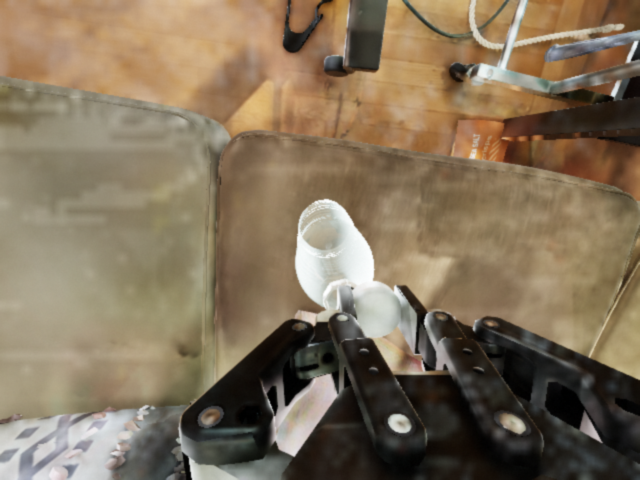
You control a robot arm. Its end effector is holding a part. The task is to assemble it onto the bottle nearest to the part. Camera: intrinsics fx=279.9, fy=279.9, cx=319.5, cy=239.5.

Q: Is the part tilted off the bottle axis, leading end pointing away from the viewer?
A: Yes
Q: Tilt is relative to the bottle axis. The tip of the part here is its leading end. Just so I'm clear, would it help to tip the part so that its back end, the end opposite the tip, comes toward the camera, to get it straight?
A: No
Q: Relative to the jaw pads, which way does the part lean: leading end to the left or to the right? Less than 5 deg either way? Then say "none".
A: none
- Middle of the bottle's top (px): [344, 303]
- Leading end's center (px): [371, 305]
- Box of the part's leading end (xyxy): [346, 280, 396, 328]
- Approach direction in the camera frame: [-0.04, -0.30, 0.95]
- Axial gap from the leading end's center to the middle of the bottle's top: 5.0 mm
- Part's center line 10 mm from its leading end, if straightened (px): [375, 314]
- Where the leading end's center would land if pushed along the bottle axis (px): [369, 300]
